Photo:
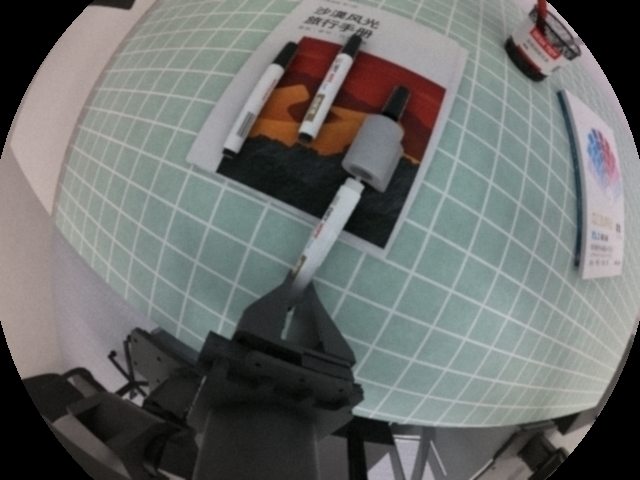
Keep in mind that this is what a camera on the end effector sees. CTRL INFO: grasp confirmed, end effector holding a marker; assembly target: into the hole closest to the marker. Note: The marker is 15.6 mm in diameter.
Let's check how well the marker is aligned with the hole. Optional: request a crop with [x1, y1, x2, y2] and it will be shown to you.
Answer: [290, 130, 390, 230]
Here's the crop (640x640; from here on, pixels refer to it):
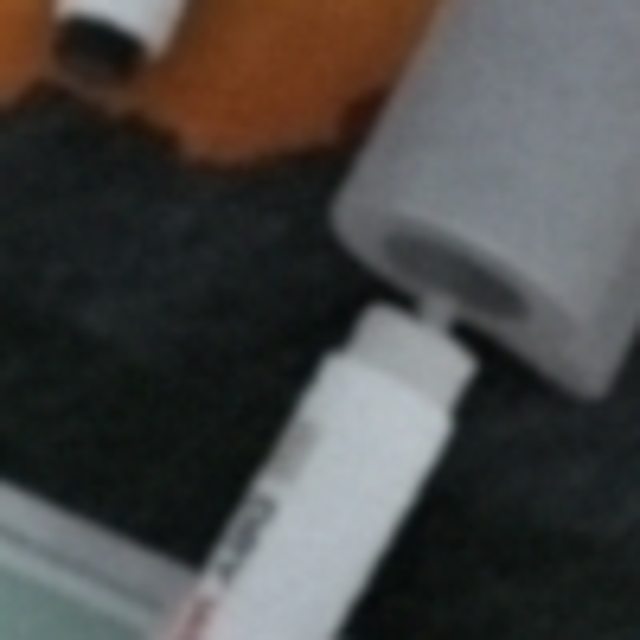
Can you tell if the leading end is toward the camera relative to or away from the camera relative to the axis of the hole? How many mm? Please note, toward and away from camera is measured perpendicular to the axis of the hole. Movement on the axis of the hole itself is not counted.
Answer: Can't tell exactly from this view: somewhere between 2.0 mm toward and 10.0 mm away. I'd look again from closer, or from another side.
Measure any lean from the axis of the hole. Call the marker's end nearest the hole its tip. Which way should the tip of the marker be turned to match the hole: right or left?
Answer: Left
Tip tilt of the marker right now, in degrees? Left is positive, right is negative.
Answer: -3°
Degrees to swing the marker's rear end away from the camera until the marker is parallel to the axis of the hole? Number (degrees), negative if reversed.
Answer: -2
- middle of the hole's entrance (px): (455, 277)
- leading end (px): (447, 293)
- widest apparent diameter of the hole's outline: 170 px
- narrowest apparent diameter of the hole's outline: 47 px
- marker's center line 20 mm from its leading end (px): (361, 442)
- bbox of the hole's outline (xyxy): [379, 232, 532, 320]
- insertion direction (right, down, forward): [0.46, -0.89, -0.06]
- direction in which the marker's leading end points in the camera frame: [0.50, -0.86, -0.09]
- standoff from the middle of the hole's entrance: 2.0 mm
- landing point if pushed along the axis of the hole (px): (454, 278)
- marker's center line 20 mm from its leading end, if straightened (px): (369, 445)
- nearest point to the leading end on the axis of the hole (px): (447, 292)
